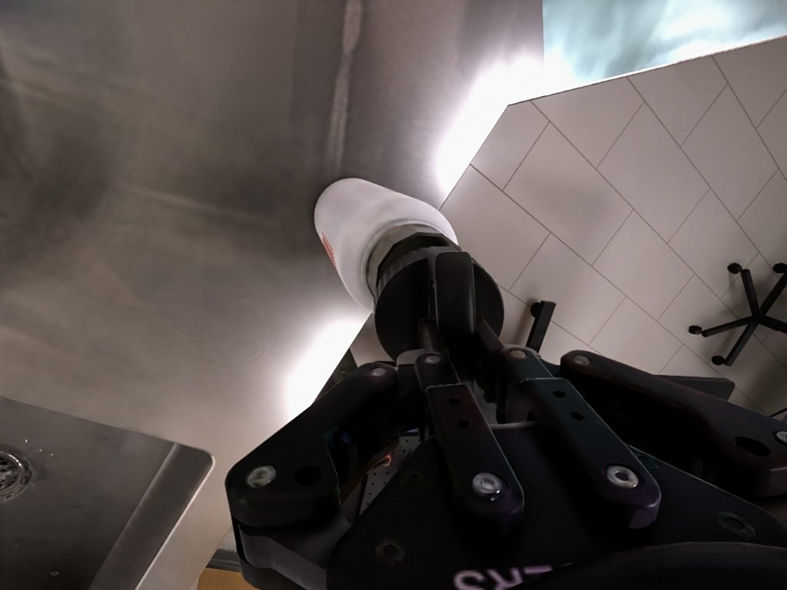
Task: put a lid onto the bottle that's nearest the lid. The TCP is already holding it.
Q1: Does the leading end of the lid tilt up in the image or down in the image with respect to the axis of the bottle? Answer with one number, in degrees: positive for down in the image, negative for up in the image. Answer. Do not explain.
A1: +3.0
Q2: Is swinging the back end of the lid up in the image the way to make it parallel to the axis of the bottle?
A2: No
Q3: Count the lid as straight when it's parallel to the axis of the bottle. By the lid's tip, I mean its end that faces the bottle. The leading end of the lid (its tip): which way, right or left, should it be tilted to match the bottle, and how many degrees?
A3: Left, 13.6°
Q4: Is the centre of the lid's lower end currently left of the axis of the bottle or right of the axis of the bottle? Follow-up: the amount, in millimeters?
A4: Left, 3.0 mm
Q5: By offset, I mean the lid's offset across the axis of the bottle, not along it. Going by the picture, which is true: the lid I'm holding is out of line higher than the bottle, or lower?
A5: lower
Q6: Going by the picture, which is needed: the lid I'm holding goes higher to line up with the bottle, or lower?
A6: higher
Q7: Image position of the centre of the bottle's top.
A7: (423, 280)
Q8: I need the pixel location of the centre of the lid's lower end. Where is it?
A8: (433, 305)
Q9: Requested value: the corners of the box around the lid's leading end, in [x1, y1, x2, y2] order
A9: [373, 245, 493, 359]
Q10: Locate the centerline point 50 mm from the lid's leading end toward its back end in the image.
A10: (450, 344)
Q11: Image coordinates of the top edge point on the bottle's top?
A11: (424, 231)
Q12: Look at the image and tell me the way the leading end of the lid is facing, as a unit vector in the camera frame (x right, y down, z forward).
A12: [-0.05, -0.32, 0.95]
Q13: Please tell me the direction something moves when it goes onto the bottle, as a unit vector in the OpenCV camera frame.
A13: [-0.29, -0.35, 0.89]
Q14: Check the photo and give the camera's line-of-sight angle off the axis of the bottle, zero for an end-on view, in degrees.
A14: 28.5°
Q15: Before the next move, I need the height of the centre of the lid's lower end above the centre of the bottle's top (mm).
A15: 25.7 mm
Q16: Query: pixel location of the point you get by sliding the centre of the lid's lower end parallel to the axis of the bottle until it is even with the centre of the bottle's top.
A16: (418, 290)
